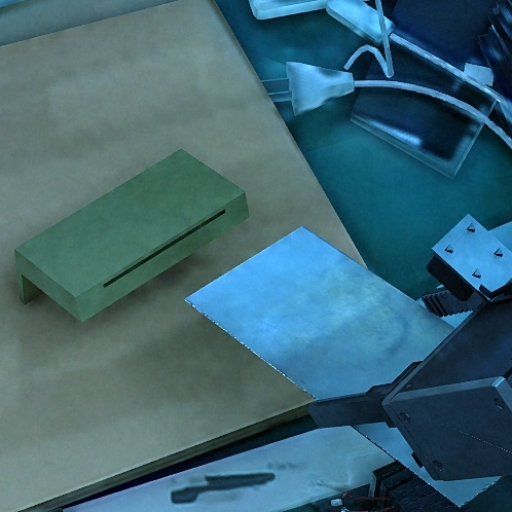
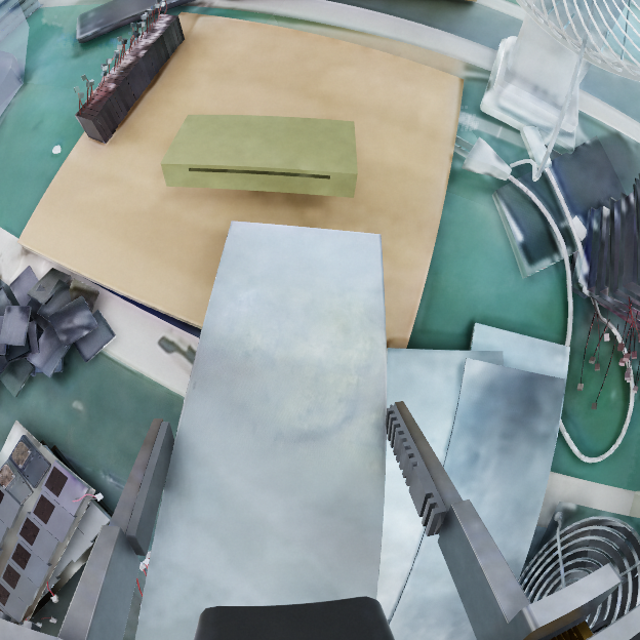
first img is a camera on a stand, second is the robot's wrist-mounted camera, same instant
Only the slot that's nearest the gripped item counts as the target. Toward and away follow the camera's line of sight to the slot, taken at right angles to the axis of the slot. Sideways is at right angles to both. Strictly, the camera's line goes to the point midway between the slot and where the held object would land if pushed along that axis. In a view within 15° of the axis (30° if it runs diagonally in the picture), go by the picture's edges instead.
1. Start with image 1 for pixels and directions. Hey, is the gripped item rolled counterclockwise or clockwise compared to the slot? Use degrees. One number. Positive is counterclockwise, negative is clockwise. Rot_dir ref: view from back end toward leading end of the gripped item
-1

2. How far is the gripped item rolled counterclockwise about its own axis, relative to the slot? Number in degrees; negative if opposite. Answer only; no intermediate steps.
-1

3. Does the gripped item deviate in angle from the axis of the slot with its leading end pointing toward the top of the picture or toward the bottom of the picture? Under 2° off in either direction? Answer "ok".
ok

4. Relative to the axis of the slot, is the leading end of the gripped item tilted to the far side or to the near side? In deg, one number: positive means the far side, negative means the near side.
0

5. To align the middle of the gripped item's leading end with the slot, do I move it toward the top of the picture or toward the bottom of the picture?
down

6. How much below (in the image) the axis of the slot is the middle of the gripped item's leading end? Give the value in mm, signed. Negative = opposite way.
-18.0

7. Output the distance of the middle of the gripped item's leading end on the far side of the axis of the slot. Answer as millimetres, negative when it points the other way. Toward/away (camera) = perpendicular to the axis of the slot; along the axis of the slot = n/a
26.4

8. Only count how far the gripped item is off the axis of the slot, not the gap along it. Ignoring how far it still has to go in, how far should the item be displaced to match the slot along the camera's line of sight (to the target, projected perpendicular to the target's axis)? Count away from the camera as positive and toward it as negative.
-26.4 mm
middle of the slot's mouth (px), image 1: [165, 248]
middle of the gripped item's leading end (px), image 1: [244, 262]
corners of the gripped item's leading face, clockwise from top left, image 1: [184, 298], [302, 225], [303, 227], [185, 300]
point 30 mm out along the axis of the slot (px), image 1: [200, 273]
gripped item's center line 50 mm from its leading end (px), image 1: [305, 306]
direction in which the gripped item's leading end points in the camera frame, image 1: [-0.58, -0.42, 0.70]
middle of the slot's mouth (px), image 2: [257, 172]
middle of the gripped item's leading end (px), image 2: [306, 227]
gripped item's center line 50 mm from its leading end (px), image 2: [297, 308]
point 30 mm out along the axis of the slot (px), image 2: [248, 209]
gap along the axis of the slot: 27.3 mm
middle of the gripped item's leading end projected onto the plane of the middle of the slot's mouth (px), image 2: [309, 193]
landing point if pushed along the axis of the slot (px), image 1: [212, 239]
